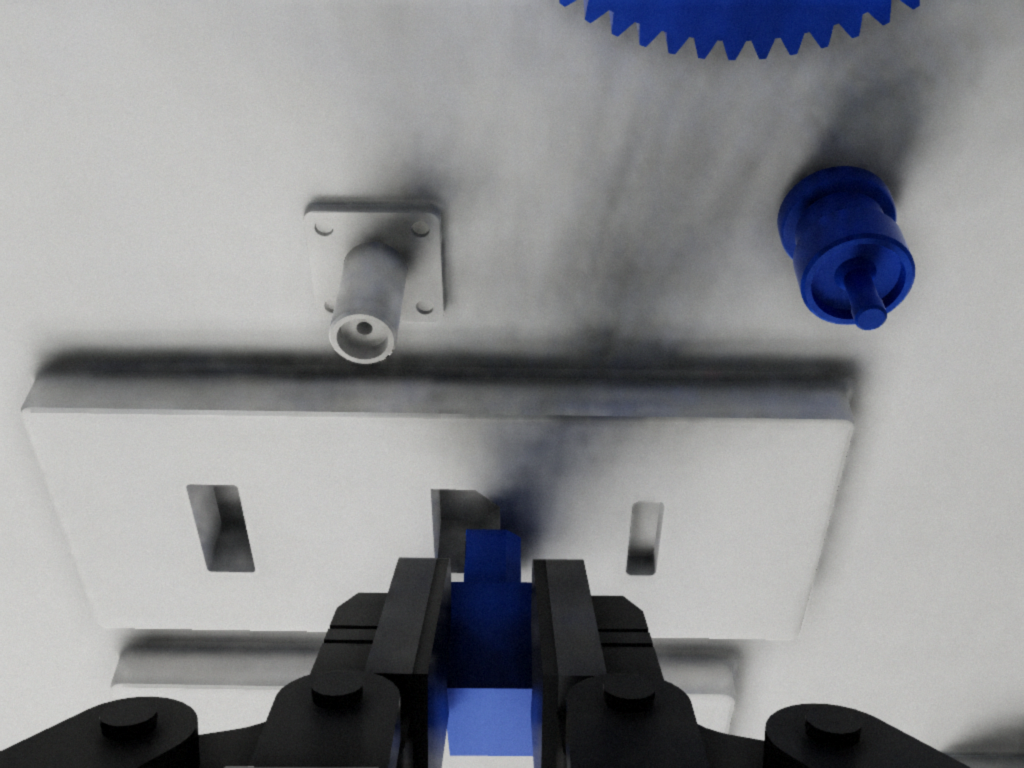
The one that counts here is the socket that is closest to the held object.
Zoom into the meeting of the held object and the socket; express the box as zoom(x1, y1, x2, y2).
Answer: zoom(320, 388, 700, 768)
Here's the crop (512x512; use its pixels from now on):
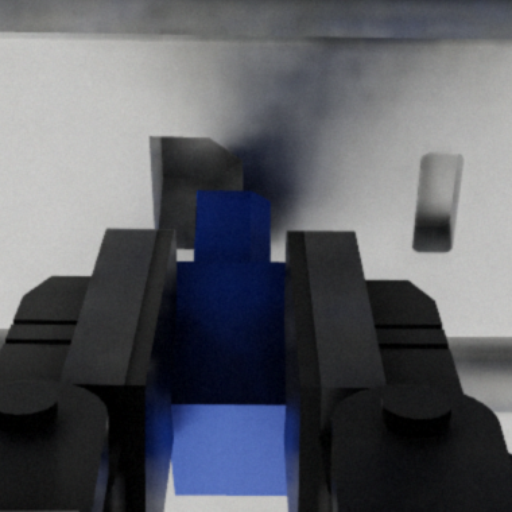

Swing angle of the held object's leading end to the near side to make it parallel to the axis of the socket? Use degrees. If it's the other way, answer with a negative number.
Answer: -8

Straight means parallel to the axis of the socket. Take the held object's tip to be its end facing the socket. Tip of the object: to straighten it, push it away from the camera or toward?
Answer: Away

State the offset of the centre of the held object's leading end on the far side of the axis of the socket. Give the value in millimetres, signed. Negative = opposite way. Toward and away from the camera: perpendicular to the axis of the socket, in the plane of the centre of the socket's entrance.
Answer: +3

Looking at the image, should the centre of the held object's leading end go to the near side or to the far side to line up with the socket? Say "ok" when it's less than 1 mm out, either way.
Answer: near side

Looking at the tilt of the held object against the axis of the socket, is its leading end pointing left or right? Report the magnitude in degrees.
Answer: 1° left
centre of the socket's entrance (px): (197, 195)
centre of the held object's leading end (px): (235, 232)
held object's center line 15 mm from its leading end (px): (232, 352)
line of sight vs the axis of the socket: 48°
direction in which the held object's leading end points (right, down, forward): [0.01, -0.75, 0.66]
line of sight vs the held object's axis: 57°
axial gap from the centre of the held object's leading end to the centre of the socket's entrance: 3 mm
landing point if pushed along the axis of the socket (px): (235, 212)
